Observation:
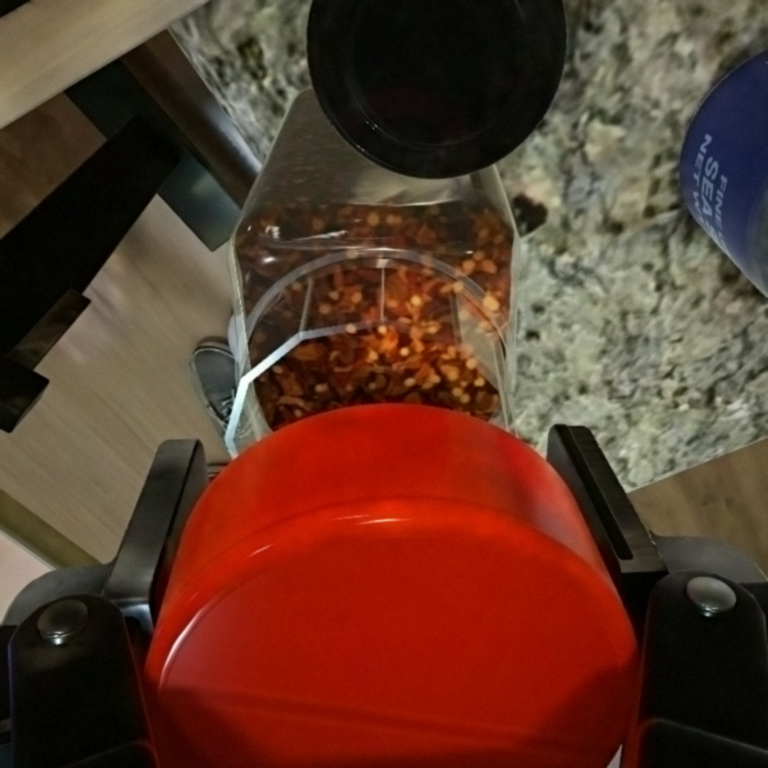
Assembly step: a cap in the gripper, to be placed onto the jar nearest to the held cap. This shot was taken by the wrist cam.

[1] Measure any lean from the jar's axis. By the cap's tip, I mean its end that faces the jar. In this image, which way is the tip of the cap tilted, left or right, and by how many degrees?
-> Left, 3.2 degrees
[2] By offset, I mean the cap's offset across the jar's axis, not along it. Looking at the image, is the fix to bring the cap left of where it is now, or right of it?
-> The fix is to bring it left.
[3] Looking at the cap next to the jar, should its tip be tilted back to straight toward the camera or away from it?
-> Its tip should be tilted back toward the camera.
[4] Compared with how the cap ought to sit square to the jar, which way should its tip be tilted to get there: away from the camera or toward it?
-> Toward it
